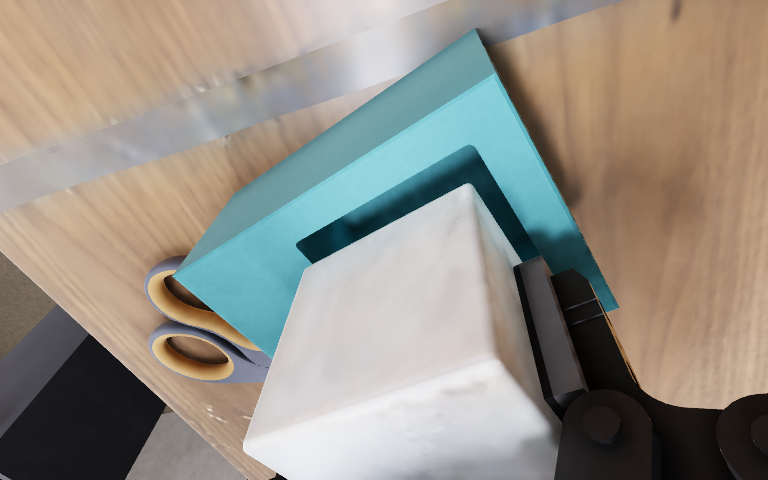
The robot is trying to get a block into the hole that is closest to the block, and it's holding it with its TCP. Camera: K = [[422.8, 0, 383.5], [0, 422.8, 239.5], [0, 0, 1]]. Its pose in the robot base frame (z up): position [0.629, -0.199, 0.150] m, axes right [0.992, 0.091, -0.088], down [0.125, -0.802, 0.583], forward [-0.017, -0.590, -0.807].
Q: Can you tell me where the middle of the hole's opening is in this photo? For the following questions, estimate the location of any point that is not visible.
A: [430, 270]
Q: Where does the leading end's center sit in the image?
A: [431, 291]
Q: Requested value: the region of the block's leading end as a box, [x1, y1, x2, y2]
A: [303, 178, 557, 368]
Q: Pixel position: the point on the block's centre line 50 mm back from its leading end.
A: [433, 466]
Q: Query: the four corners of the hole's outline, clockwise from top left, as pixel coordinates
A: [293, 244], [472, 141], [565, 296], [403, 357]
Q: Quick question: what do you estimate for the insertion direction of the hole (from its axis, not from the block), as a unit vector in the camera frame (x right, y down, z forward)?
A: [0.09, -0.58, 0.81]
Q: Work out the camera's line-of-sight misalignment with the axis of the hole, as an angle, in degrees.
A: 39.8°
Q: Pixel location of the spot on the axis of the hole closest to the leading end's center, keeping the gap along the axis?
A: [430, 277]
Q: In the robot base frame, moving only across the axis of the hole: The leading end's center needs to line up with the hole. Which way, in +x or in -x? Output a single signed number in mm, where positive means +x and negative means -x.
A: -1.0
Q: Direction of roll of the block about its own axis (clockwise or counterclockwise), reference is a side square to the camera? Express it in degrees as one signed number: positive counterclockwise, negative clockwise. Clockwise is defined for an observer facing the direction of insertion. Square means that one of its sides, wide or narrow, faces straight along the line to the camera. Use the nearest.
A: 30.8
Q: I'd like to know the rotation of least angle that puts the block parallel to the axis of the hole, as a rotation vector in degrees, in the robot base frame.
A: [-1, 0, 0]
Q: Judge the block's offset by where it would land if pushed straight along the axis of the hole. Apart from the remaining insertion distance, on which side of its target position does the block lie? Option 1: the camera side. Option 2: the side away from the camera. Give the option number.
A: 2
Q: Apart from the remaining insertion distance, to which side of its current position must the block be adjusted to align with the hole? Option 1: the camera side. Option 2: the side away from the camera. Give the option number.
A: 1
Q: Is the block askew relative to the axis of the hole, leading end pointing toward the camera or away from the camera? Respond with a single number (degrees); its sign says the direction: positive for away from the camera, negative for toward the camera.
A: -1.3
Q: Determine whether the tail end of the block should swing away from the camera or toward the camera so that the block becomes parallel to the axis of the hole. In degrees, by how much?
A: Toward, 1.3°
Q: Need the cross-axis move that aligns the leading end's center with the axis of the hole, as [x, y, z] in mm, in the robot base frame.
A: [-1.0, 5.0, 0.0]
